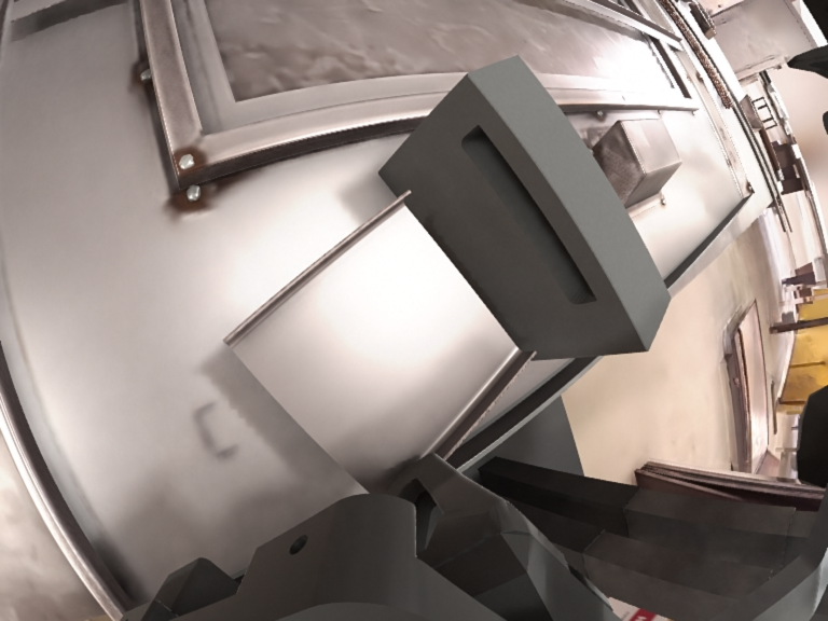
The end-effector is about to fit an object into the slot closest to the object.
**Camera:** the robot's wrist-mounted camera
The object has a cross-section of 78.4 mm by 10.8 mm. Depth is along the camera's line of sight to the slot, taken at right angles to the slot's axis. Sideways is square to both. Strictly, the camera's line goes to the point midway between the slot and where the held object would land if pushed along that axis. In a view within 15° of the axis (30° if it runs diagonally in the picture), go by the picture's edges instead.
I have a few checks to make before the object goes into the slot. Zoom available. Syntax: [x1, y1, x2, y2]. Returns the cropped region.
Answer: [210, 90, 670, 550]
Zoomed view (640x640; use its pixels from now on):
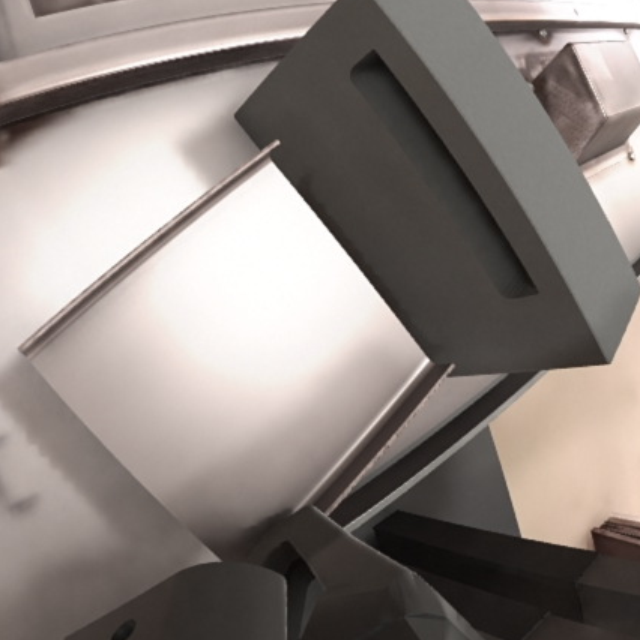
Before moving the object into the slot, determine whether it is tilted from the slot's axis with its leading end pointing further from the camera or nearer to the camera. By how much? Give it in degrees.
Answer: 4° nearer
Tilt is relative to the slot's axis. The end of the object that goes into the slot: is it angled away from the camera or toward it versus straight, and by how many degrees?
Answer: Toward the camera, 4°
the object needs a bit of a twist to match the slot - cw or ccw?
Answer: cw
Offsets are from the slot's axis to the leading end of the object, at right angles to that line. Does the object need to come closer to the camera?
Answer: Yes.
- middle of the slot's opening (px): [447, 181]
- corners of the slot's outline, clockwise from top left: [344, 73], [373, 48], [540, 293], [503, 301]
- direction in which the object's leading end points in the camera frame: [0.68, -0.64, 0.36]
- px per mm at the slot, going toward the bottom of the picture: 3.6
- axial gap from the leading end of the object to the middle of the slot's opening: 28.4 mm
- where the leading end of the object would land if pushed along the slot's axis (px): [417, 206]
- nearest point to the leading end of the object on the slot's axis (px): [391, 237]
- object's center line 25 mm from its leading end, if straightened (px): [302, 318]
